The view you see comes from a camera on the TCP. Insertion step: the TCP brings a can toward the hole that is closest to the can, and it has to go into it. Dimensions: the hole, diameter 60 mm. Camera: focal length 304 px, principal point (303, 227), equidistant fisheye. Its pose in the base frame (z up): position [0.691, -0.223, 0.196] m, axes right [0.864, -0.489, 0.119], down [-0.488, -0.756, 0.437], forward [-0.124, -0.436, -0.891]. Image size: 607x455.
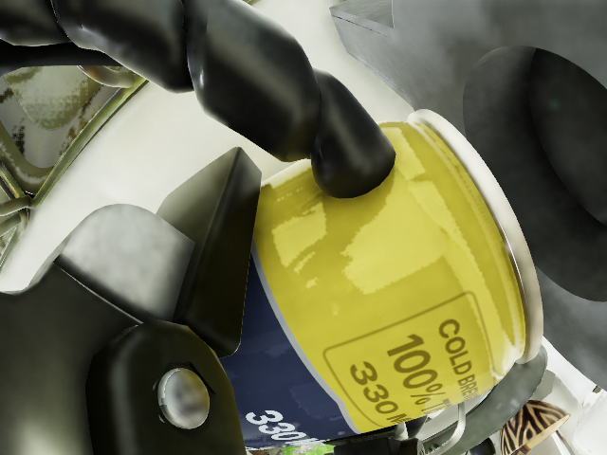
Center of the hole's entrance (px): (544, 184)
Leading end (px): (475, 234)
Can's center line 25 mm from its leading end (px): (365, 285)
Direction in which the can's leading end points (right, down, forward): [0.86, -0.42, -0.28]
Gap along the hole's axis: 20.8 mm
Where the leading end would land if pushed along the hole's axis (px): (543, 187)
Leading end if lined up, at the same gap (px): (475, 231)
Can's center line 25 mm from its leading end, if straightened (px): (368, 297)
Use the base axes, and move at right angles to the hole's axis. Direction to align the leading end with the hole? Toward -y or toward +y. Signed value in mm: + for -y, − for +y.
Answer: -1.0
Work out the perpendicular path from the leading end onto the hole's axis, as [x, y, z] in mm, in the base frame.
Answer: [0.0, 1.0, 0.4]
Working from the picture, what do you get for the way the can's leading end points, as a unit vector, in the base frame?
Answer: [0.99, 0.02, 0.17]
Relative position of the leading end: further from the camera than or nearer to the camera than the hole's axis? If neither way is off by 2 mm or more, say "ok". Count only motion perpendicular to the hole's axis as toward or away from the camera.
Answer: ok
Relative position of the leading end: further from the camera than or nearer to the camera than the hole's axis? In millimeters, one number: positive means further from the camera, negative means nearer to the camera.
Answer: 1.0
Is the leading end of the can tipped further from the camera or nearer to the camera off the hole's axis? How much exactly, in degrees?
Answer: Nearer, 8°
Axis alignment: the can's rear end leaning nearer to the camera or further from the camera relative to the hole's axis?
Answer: Further
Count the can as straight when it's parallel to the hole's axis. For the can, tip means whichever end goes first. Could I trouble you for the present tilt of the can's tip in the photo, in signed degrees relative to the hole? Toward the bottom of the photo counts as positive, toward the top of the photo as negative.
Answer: +6°
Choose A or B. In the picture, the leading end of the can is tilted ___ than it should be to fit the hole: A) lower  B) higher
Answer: A
